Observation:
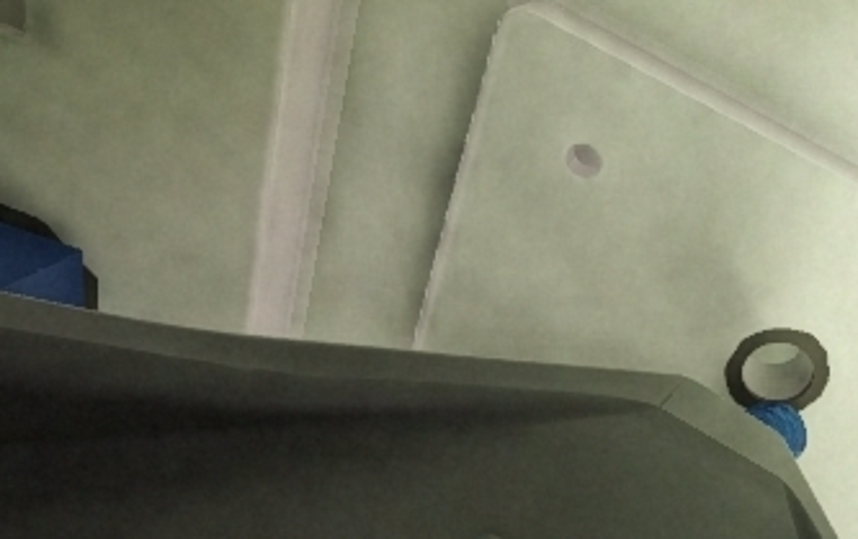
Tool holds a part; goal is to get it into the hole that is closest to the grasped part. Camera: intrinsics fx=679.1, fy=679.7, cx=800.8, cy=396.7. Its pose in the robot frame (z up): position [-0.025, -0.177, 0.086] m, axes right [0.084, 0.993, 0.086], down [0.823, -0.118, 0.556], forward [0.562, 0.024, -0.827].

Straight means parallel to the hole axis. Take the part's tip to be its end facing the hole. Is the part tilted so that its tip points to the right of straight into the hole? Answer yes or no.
yes
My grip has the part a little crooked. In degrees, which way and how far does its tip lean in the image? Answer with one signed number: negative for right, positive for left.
-19.6°
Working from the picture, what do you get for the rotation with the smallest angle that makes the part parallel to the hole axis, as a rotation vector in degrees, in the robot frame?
[-20, 26, 0]
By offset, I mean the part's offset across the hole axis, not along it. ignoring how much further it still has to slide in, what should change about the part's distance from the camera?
make it closer
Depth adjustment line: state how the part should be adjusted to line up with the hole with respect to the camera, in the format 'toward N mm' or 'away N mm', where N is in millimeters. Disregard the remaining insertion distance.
toward 5.6 mm
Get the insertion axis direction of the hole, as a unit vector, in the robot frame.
[0.00, 0.00, -1.00]
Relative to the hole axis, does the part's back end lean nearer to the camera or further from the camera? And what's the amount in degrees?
nearer, 26.1°
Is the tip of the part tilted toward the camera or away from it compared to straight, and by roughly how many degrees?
Away from the camera, 26.1°
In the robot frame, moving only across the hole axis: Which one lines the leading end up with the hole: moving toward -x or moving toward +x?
-x
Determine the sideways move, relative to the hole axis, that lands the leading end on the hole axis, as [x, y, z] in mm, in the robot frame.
[-5.6, 1.3, 0.0]
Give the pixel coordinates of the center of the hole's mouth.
(778, 374)
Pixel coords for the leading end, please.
(774, 434)
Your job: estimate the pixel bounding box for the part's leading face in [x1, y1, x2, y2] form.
[742, 400, 807, 467]
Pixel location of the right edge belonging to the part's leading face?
(807, 433)
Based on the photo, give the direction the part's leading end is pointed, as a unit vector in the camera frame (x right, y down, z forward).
[0.29, -0.16, 0.94]
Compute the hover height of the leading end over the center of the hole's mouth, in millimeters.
4.5 mm
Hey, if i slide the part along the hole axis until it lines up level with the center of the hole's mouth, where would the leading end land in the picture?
(772, 412)
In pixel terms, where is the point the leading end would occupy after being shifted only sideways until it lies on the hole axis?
(780, 394)
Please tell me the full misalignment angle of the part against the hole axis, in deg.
32.2°
